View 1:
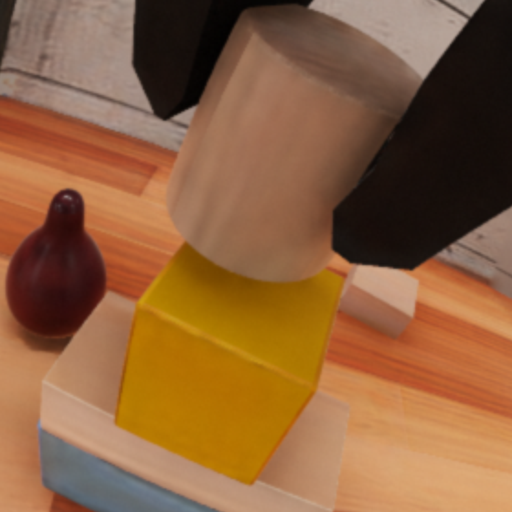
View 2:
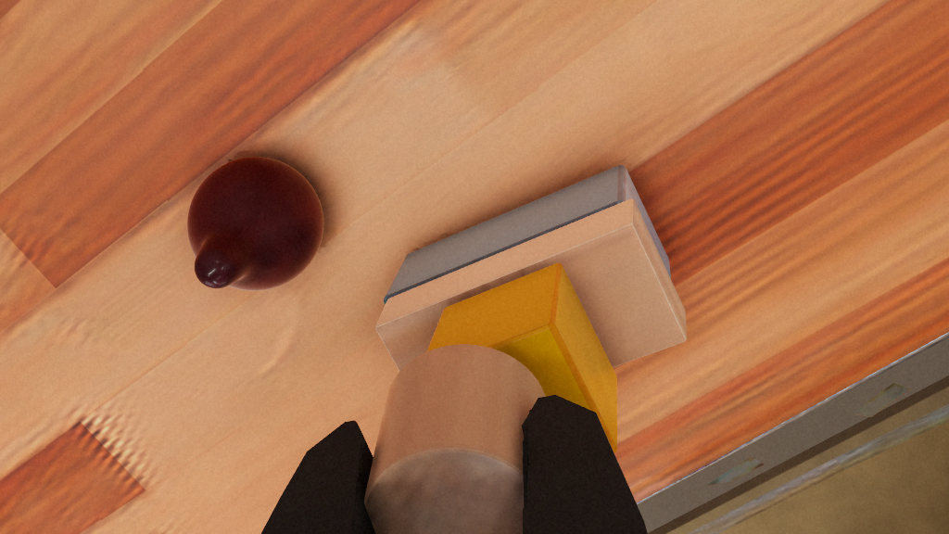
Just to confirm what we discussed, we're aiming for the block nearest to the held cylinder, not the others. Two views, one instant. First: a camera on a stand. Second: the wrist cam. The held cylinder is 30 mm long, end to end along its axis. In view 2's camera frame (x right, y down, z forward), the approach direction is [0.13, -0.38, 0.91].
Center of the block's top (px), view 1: (255, 287)
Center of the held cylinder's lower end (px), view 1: (253, 214)
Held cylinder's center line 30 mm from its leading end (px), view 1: (347, 52)
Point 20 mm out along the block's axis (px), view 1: (311, 181)
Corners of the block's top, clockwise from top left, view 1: (210, 207), (348, 278), (319, 391), (133, 302)
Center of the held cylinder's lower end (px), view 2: (466, 412)
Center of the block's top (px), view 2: (517, 414)
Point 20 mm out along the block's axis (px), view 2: (506, 475)
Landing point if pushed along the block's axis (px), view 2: (472, 393)
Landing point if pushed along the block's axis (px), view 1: (237, 248)
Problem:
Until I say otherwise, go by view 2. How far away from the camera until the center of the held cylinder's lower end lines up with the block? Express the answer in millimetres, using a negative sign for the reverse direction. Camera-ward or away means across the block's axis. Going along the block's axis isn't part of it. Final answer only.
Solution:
2.4
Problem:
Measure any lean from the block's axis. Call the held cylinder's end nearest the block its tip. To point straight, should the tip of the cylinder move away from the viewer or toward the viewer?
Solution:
away
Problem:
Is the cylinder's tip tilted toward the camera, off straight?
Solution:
Yes.
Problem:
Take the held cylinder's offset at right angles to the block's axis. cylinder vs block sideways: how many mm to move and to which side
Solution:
9.0 mm, right
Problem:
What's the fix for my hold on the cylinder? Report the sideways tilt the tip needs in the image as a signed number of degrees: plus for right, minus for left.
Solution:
5°
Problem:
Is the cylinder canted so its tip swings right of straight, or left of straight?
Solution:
Left
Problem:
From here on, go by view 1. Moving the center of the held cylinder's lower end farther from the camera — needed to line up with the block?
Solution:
No
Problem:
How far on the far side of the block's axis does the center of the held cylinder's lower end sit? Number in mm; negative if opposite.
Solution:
7.6
